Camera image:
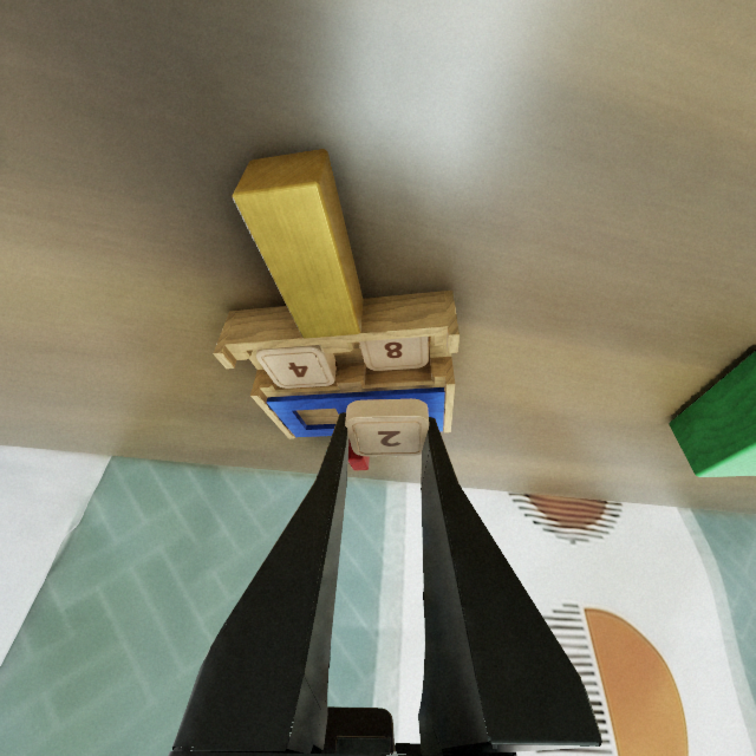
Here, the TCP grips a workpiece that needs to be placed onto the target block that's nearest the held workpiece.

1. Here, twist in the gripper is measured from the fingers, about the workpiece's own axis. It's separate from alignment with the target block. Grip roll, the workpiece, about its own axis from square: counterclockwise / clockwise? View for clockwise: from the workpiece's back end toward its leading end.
counterclockwise

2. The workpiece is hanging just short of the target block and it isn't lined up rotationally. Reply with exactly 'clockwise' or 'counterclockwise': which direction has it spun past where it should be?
clockwise

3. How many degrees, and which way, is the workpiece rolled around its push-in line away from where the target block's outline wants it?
4° clockwise.

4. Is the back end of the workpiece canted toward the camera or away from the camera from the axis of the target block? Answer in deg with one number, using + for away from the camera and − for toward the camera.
-5

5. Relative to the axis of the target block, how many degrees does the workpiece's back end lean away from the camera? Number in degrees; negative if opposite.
-5

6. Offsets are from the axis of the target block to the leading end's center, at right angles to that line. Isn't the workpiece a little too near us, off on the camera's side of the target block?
No

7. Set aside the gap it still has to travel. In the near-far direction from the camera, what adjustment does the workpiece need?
Move it nearer the camera.

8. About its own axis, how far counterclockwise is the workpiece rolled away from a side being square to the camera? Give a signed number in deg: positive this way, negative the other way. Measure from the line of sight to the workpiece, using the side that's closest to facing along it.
3
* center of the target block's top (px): (394, 350)
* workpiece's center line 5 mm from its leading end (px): (388, 432)
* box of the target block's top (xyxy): [354, 324, 429, 372]
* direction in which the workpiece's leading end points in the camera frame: [0.02, -0.77, 0.63]
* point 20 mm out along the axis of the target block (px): (394, 391)
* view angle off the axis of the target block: 51 deg
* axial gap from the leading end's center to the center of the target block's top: 31.7 mm
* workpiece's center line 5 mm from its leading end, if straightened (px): (388, 433)
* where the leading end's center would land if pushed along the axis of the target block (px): (388, 353)
